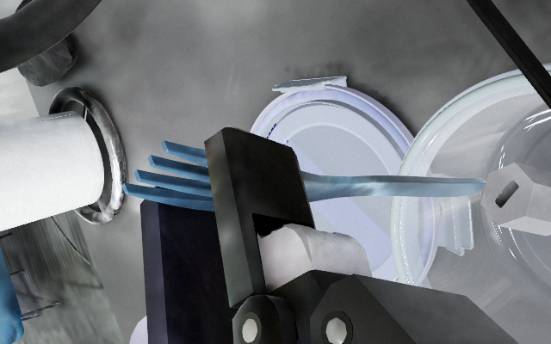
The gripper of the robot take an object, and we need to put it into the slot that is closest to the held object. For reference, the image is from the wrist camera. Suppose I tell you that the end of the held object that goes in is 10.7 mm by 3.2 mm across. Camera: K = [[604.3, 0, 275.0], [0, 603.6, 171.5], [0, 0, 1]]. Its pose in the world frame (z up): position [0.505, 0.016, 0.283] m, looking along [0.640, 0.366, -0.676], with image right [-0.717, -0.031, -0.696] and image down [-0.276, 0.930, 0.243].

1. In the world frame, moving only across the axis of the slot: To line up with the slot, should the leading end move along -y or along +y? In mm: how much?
+y, 0.1 mm

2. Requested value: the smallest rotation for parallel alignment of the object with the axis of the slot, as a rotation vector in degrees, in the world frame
[4, 19, 6]

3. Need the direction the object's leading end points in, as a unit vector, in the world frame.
[0.00, 0.29, -0.96]

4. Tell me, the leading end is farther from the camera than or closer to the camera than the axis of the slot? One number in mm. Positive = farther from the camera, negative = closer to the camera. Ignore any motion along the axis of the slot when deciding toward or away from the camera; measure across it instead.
-0.4

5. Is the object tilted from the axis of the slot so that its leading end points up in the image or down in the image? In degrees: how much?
Up, 5°

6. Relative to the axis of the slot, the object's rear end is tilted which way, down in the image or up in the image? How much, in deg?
Down, 5°

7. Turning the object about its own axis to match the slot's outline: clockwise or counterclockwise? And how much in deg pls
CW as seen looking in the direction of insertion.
Counterclockwise, 16°

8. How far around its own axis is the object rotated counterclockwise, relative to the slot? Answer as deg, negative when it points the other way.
-16

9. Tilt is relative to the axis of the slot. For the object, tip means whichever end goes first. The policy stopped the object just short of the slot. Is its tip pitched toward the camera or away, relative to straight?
Its tip is pitched away from the camera.

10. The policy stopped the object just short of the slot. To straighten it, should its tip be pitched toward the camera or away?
Its tip should be pitched toward the camera.
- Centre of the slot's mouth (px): (506, 193)
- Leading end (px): (479, 187)
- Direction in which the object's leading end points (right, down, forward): [0.66, 0.03, 0.75]
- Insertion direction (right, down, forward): [0.85, 0.18, 0.50]
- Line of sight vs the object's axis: 22°
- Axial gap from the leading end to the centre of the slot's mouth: 17.3 mm
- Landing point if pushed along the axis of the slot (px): (507, 194)
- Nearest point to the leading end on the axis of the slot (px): (478, 186)
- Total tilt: 20°
